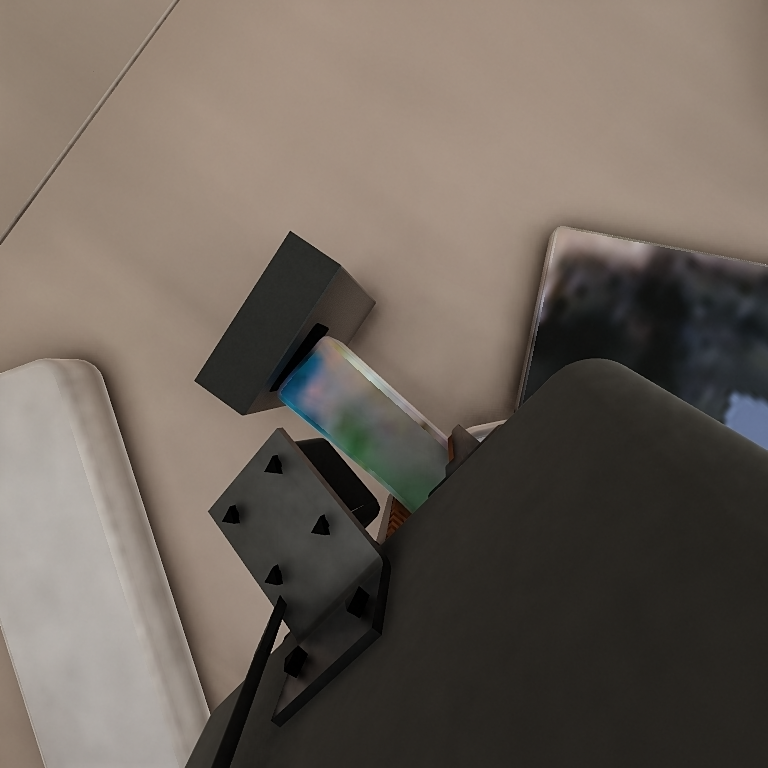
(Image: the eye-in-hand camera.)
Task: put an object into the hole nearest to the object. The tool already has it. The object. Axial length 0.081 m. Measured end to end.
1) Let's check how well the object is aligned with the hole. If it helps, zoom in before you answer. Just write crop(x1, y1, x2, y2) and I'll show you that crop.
crop(190, 230, 460, 500)
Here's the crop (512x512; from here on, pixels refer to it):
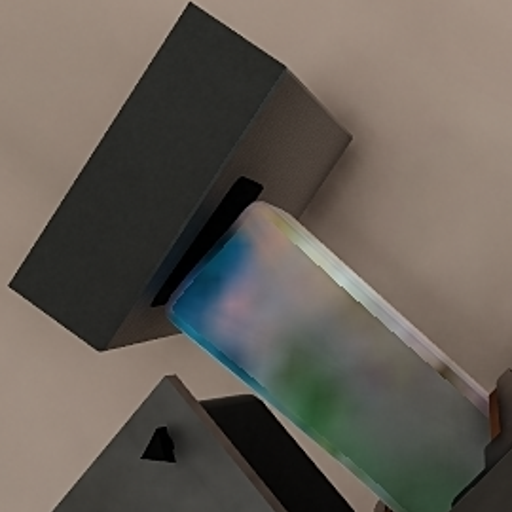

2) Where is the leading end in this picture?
(219,252)

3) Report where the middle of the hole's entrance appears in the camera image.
(210,242)

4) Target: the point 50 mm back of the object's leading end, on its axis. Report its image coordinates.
(401,410)

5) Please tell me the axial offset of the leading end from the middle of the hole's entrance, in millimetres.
2.3 mm

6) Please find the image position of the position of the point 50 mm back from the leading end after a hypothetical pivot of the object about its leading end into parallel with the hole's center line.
(416,390)

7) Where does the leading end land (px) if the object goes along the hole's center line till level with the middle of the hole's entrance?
(210,246)

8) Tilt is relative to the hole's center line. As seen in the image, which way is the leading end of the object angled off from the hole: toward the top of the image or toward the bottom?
top

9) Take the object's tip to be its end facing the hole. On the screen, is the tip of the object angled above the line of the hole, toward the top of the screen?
Yes

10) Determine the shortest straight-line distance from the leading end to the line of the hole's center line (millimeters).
2.0 mm
